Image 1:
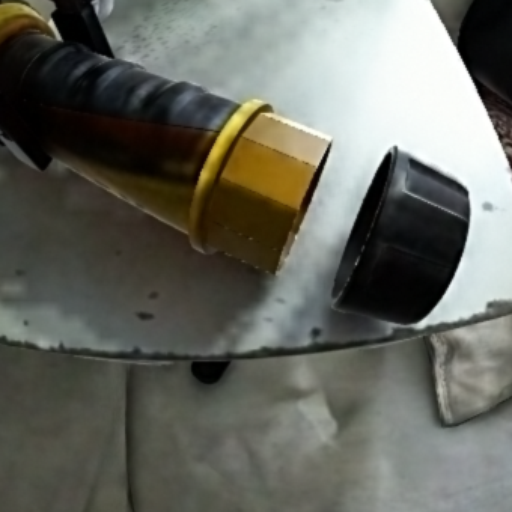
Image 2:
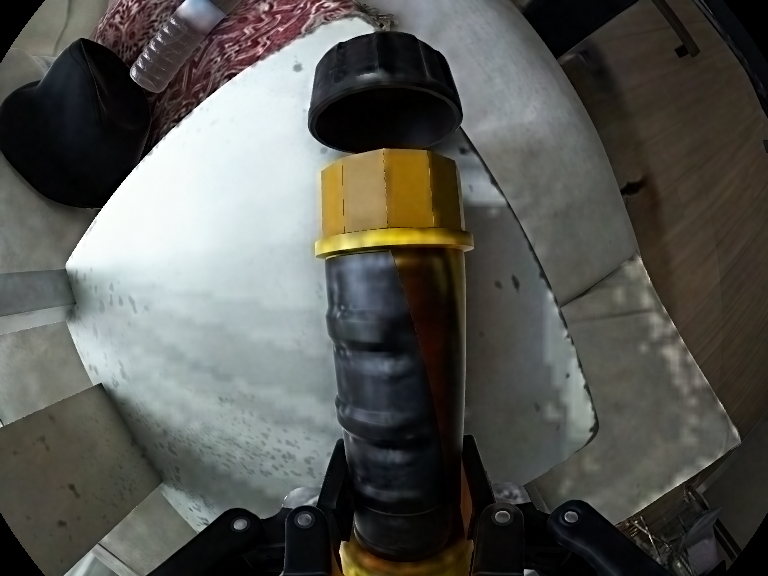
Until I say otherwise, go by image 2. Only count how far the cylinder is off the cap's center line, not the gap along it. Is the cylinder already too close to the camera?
No

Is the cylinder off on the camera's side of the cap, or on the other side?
the other side

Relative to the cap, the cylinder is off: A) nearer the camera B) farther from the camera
B
